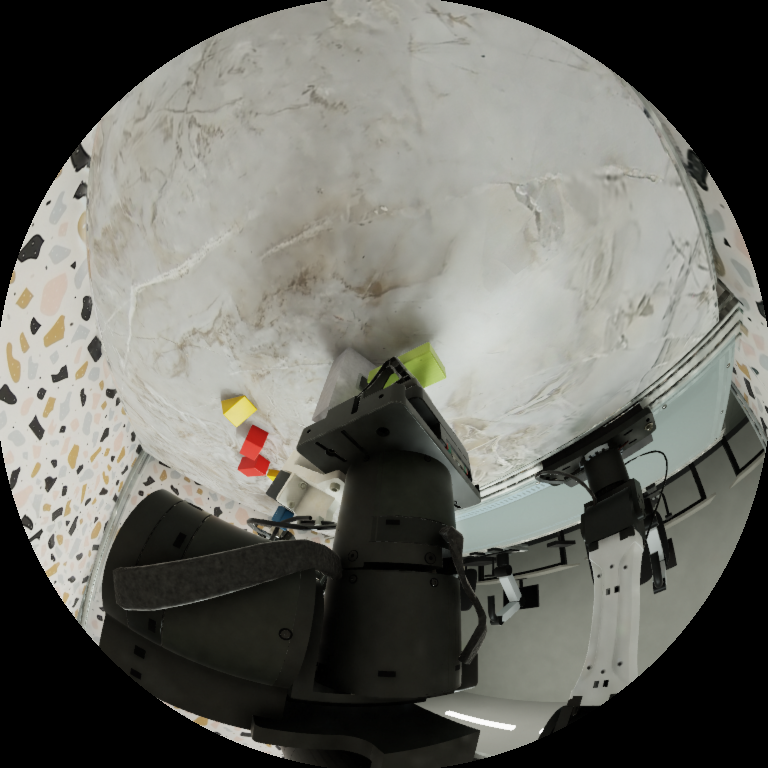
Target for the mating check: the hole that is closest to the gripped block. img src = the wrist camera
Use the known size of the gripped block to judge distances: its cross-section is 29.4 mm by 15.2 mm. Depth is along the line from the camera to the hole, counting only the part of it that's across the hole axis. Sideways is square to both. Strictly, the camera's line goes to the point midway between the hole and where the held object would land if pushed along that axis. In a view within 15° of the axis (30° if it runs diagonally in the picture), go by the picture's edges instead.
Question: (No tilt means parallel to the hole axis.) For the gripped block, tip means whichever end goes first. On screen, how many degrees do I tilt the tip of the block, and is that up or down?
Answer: 10°, down
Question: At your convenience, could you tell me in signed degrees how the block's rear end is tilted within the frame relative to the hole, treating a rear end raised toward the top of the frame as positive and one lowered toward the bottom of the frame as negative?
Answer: -10°
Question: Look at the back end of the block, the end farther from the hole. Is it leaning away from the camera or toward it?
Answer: Away
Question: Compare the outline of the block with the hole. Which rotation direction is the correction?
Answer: Counterclockwise
